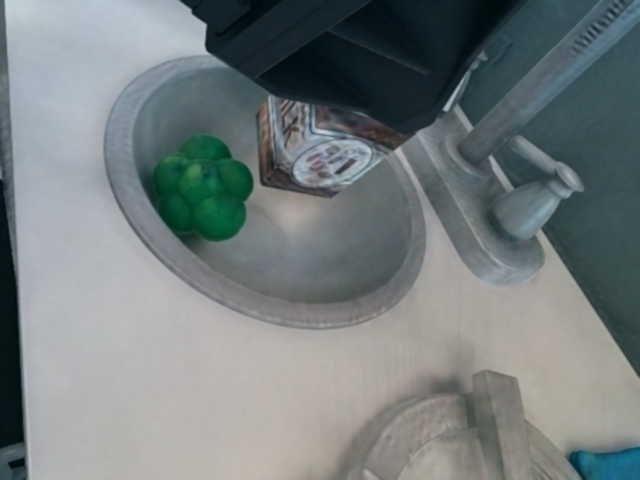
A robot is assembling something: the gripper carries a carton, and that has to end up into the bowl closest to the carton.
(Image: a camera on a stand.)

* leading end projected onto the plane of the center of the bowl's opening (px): (289, 165)
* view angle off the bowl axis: 49 degrees
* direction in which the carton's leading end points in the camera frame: [-0.53, 0.34, 0.77]
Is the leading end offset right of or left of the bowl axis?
left
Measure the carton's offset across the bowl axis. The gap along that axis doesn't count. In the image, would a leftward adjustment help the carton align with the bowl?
No
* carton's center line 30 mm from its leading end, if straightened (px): (324, 107)
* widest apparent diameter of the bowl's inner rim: 304 px
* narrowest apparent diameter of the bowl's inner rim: 202 px
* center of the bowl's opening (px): (291, 168)
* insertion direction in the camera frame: [-0.45, 0.53, 0.72]
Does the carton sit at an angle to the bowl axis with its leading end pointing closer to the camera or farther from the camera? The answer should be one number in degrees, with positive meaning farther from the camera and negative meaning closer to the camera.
8
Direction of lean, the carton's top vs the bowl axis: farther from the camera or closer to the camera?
closer
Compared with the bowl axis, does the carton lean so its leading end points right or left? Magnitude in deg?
left, 9 degrees
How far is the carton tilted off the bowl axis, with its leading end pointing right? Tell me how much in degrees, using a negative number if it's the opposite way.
-9
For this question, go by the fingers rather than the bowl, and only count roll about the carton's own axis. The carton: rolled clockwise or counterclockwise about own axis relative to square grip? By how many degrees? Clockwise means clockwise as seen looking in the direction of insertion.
counterclockwise, 3 degrees
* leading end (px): (294, 156)
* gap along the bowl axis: 7 mm
